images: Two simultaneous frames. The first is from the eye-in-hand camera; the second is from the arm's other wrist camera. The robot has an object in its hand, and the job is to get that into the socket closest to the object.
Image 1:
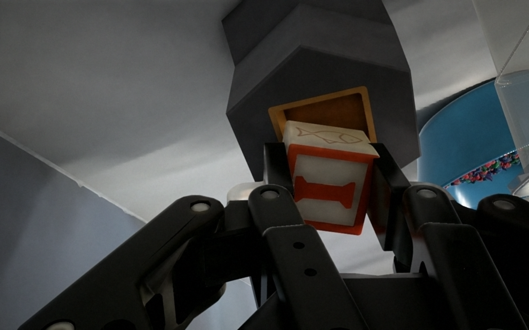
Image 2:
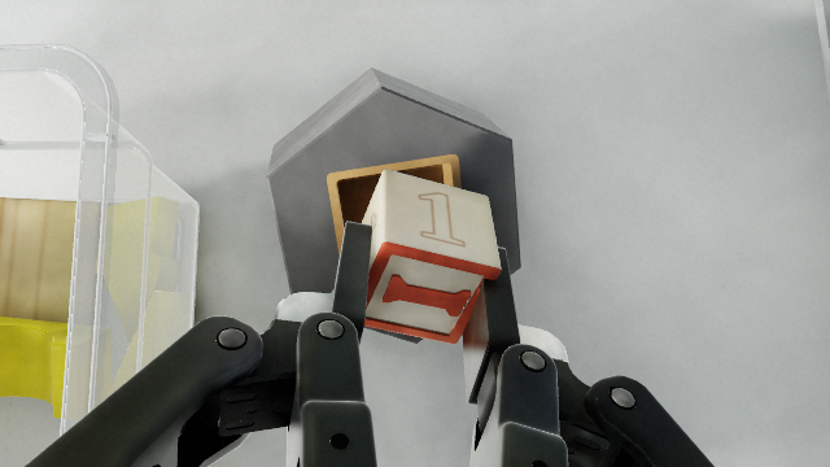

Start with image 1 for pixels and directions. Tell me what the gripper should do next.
Swing the object's back end 5 degrees left and 20 degrees away from the camera, pivoting on its leading end. Turn it 25 degrees counterclockwise, as seen from its back end. Shift the object 4 mm right and 5 mm toward the camera. Then push it straight in.
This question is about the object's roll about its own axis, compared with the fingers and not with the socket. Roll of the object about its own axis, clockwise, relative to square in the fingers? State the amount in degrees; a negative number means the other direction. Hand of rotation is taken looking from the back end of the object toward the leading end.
7
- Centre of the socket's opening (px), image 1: (325,136)
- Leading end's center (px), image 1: (317,161)
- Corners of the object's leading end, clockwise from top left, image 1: (285,119), (364,130), (348,201), (273,190)
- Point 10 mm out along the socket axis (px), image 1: (327,151)
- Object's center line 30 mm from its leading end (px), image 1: (326,190)
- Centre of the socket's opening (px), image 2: (400,225)
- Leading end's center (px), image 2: (418,221)
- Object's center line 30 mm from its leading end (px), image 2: (422,299)
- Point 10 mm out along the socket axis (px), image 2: (404,237)
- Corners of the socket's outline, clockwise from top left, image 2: (334,180), (450,162), (461,267), (352,285)
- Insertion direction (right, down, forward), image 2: [-0.13, -0.36, 0.92]
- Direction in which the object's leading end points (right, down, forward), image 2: [-0.03, -0.66, 0.75]
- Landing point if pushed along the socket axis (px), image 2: (414,210)
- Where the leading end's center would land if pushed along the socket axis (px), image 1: (317,146)
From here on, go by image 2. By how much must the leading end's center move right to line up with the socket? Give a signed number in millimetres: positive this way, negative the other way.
-5
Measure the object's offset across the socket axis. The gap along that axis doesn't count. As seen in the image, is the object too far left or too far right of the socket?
Too far right
